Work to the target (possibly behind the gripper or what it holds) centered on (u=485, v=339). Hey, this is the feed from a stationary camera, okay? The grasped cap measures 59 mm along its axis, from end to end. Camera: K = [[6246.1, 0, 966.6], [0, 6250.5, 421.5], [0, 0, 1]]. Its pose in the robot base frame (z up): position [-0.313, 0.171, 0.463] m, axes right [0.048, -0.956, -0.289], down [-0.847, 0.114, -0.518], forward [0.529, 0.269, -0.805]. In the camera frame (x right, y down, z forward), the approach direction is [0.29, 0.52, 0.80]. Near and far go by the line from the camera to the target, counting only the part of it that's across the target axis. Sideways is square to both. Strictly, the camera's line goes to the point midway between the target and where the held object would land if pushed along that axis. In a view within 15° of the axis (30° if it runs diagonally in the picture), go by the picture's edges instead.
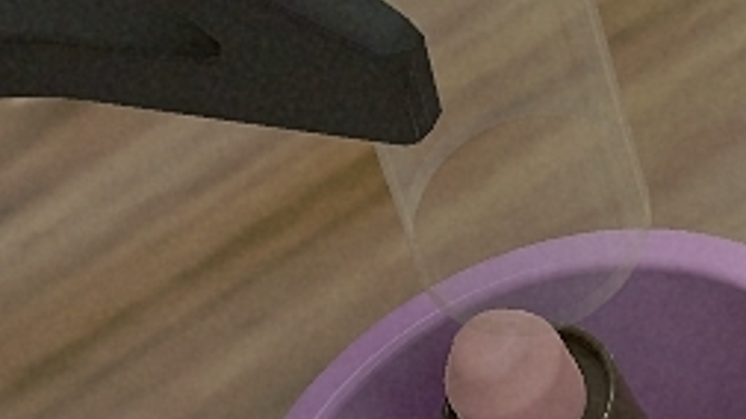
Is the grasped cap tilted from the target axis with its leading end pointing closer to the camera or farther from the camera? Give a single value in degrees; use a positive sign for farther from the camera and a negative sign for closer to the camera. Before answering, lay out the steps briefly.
If it were straight, the grasped cap would be seen about 40° from end-on
It's seen about 30° from end-on
Its back end leans 40 - 30 = 10° closer to the camera, so its leading end points farther from the camera
=> 10
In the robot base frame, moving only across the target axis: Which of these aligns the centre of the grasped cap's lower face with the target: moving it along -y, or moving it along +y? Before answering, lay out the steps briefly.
Move right ≈ -8.0 mm, along [0.53, -0.85, 0.00]
Move farther from the camera ≈ -2.0 mm, along [0.85, 0.53, 0.00]
y: -8.0 × -0.85 + -2.0 × 0.53 = 5.7 mm
=> +y
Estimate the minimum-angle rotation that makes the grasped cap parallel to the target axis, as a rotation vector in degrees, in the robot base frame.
[-12, 5, 0]
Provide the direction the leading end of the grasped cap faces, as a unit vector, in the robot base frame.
[0.09, 0.20, -0.98]
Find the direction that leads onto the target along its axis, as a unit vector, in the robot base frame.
[0.00, 0.00, -1.00]
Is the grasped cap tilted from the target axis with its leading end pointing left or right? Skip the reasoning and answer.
left
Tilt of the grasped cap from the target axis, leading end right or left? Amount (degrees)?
left, 7°
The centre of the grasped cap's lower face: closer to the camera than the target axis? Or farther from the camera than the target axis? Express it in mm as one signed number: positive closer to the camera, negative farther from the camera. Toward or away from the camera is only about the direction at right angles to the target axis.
-2.0
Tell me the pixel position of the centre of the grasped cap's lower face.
(531, 224)
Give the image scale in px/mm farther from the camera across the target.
9.7
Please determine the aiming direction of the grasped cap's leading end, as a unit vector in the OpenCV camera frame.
[0.09, 0.45, 0.89]
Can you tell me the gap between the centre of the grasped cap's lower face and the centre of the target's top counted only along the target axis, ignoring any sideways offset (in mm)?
6.6 mm
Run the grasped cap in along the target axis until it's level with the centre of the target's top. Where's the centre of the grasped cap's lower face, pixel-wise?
(559, 269)
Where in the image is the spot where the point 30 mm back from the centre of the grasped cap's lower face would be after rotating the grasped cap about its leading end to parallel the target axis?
(393, 7)
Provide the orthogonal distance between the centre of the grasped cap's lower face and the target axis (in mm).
8.3 mm
